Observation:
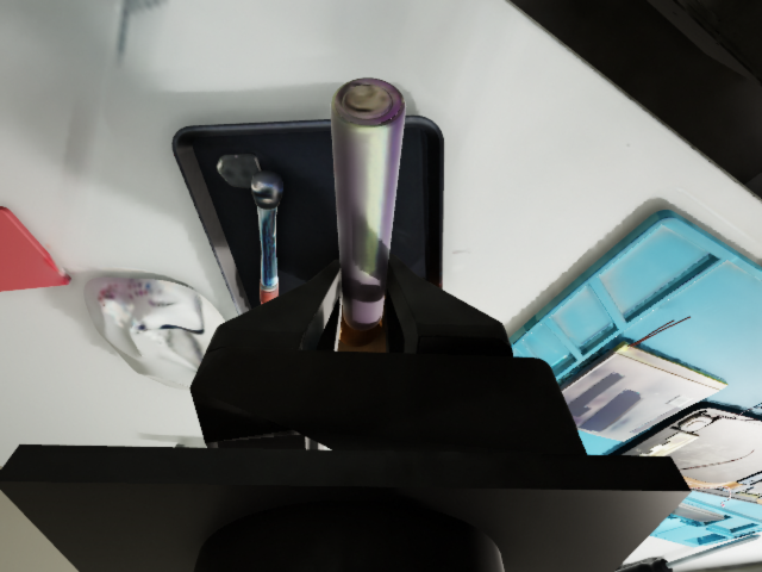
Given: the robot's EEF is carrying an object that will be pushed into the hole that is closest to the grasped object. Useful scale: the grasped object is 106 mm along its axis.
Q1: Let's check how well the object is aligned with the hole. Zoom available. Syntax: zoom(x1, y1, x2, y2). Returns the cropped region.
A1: zoom(290, 210, 490, 410)
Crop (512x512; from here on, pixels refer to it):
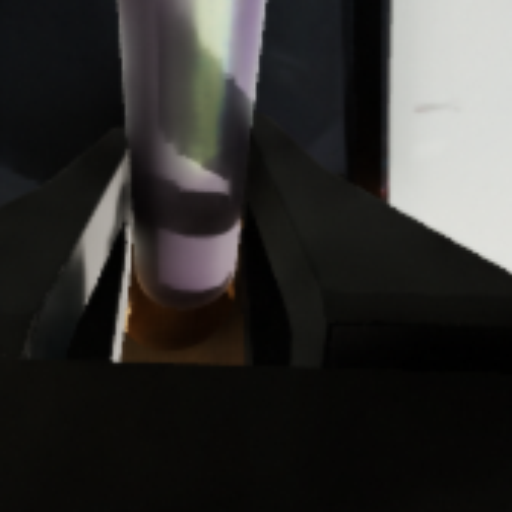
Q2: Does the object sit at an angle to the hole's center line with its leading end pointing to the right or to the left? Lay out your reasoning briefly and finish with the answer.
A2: Leading end at (183, 264)
50 mm back along its center line: (188, 93)
If it were straight, that would be at (143, 78)
The difference has a component of 39.6 px to the right
At about 7.63 px/mm, that's 39.6 / 7.63 = 5.2 mm
Its tail end leans asin(5.2 / 50) = 6° that way, so its leading end points to the left
Answer: Left
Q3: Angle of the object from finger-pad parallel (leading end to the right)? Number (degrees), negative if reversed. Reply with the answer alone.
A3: 0
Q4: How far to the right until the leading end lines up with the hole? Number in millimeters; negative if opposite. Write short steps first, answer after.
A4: Leading end at (183, 264), hole at (172, 294)
Gap along the axis ≈ 4.6 mm
Pushed straight in, it lands at (186, 277)
Its miss has a component of 17.2 px to the right
Scale that way ≈ 5.79 px/mm
Offset = 17.2 / 5.79 = 3.0 mm
Answer: -3.0
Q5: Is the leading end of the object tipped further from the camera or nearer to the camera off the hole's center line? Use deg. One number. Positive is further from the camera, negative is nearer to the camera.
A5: 4
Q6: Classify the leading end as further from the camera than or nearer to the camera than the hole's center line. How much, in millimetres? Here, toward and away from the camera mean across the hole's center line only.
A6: 2.7 mm further
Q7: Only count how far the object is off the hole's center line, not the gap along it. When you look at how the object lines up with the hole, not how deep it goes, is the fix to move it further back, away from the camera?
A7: No
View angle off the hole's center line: 29°
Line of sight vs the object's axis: 26°
